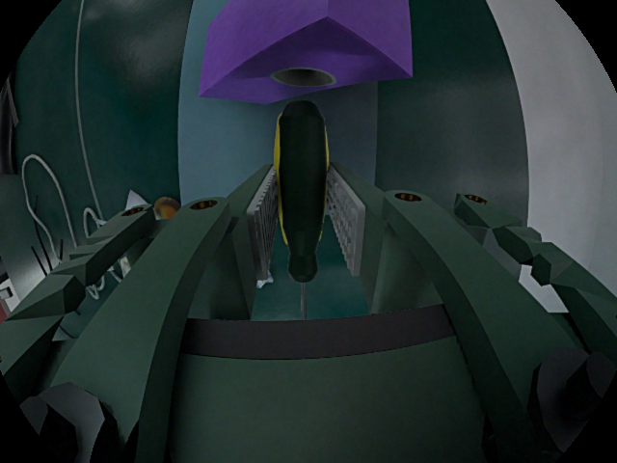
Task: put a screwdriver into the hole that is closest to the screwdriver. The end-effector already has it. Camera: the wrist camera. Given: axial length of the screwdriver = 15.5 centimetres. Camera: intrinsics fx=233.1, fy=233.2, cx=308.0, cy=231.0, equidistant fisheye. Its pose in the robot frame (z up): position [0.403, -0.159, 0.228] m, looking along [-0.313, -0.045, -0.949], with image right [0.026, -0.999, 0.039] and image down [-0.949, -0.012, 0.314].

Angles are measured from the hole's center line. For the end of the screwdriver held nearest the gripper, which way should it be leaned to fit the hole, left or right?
left
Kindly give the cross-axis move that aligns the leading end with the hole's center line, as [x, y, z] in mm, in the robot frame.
[0.0, -0.5, 0.6]
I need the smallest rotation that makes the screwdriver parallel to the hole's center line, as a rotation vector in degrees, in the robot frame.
[0, -4, -3]
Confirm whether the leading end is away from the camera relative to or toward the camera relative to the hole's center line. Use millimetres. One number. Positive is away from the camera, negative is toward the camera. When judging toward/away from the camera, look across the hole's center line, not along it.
0.6
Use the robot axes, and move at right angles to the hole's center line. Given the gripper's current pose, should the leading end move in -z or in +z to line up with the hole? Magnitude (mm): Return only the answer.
+z, 0.6 mm
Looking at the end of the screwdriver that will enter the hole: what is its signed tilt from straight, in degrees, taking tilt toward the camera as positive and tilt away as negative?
-4°
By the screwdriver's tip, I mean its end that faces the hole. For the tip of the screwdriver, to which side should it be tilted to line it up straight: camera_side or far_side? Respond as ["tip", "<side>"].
["tip", "camera_side"]
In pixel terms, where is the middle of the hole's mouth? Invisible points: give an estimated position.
x=303, y=78
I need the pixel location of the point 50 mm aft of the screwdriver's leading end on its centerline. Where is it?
x=301, y=200
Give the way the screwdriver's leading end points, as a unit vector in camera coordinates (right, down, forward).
[0.00, -0.97, -0.26]
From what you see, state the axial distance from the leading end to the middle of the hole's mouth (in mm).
12.5 mm
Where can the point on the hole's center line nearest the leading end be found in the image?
x=302, y=101
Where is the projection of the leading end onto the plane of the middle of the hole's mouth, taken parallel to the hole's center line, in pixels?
x=302, y=78
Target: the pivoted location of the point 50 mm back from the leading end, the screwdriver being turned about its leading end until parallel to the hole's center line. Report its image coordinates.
x=295, y=199
